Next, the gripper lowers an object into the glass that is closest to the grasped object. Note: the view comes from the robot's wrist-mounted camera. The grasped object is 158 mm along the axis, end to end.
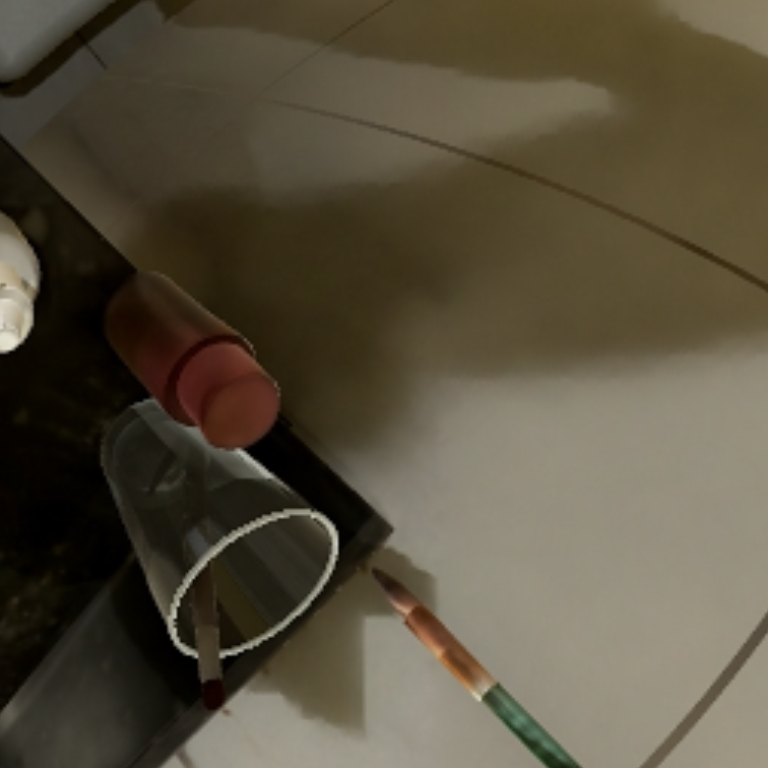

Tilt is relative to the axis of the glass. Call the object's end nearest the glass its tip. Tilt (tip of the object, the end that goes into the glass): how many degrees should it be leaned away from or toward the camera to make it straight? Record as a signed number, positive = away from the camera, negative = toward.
-5°

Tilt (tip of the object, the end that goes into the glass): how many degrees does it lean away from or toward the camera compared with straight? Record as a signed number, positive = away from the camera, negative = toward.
5°
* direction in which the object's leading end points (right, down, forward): [-0.58, -0.53, 0.62]
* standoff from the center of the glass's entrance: 29.4 mm

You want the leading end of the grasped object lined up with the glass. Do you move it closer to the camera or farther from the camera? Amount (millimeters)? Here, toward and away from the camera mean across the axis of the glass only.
13.6 mm farther

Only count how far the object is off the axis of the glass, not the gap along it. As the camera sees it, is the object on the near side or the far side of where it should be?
the near side

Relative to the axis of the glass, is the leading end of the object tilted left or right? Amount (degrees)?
1° right

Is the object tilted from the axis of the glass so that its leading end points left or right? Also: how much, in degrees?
1° right
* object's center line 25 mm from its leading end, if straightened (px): [431, 626]
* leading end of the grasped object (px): [374, 569]
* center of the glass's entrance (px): [259, 590]
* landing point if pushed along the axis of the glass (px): [317, 510]
